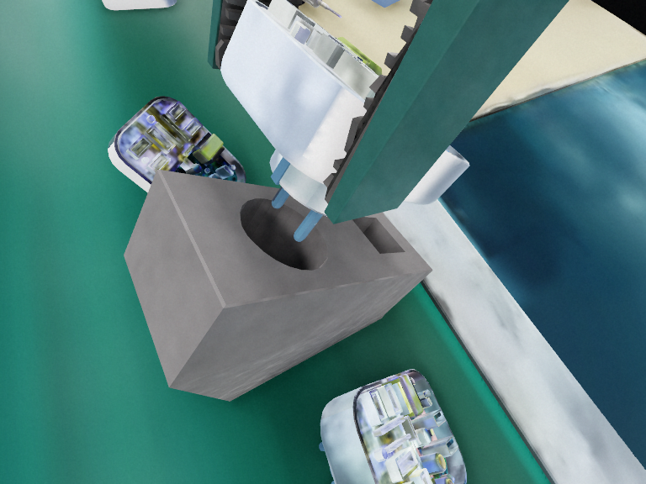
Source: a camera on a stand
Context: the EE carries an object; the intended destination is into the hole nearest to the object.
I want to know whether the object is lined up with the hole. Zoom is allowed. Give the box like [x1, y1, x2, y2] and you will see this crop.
[180, 30, 470, 320]
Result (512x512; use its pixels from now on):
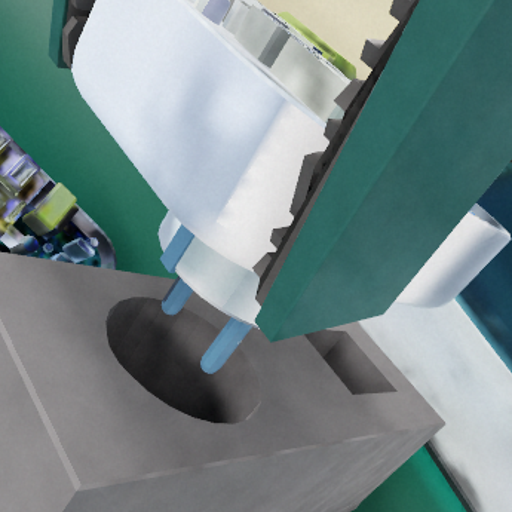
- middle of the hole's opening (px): (188, 356)
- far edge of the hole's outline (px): (210, 322)
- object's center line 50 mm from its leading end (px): (317, 152)
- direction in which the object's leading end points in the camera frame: [-0.56, 0.68, 0.47]
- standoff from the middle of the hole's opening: 1.1 mm
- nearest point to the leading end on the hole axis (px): (190, 352)
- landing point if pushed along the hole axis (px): (183, 343)
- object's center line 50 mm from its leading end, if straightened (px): (316, 151)

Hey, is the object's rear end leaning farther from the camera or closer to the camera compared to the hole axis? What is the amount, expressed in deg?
0°

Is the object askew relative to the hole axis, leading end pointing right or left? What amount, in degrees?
0°

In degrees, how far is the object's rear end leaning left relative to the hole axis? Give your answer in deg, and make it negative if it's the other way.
0

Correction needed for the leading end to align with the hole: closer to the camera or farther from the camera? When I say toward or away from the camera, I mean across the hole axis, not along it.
closer

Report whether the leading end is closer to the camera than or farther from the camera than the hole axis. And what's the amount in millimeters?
farther, 3.5 mm
